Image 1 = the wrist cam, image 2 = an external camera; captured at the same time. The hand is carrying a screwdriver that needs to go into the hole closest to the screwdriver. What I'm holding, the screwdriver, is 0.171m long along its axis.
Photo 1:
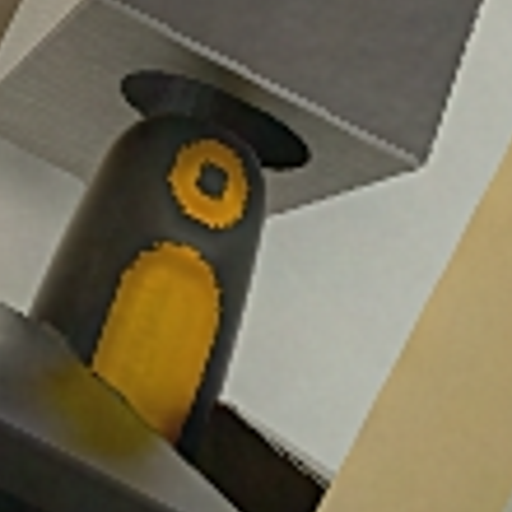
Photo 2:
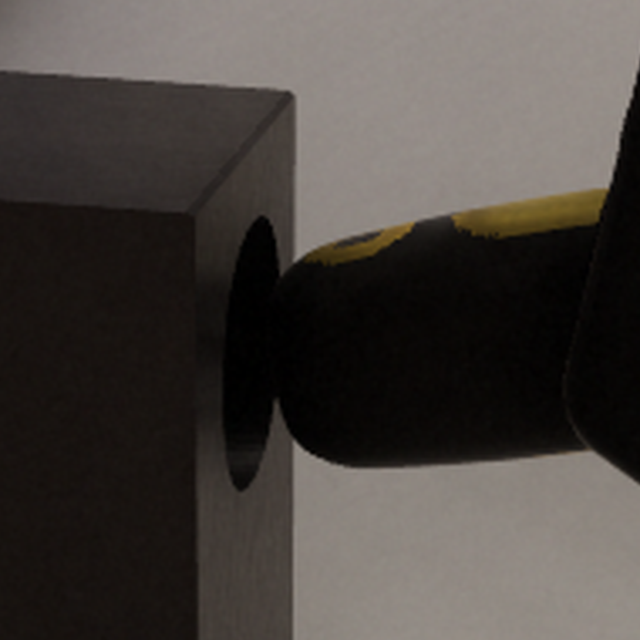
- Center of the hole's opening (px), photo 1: [213, 122]
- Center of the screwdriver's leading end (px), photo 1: [198, 139]
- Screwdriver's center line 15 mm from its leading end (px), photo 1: [146, 288]
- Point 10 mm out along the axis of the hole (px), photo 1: [171, 223]
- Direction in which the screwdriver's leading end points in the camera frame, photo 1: [0.30, -0.72, 0.62]
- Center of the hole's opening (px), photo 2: [252, 353]
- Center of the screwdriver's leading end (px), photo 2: [278, 365]
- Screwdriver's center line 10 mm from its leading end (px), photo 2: [418, 345]
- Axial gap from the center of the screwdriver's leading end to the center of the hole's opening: 2 mm
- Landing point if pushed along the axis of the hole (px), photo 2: [251, 363]
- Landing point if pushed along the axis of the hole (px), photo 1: [206, 120]
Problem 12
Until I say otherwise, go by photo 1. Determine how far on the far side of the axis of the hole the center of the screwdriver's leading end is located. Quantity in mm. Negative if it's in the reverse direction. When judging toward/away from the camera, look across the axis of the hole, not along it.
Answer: 0
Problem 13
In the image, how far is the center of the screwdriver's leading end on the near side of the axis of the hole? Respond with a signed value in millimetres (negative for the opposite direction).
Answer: 0
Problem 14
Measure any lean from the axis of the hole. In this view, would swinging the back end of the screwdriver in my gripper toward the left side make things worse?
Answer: No
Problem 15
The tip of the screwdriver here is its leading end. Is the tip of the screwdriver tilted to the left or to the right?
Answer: The tip is tilted to the left.
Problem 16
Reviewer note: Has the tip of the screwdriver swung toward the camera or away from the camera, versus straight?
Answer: The tip has swung 12° away from the camera.
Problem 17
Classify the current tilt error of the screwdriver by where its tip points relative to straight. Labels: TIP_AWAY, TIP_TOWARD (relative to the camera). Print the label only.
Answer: TIP_AWAY
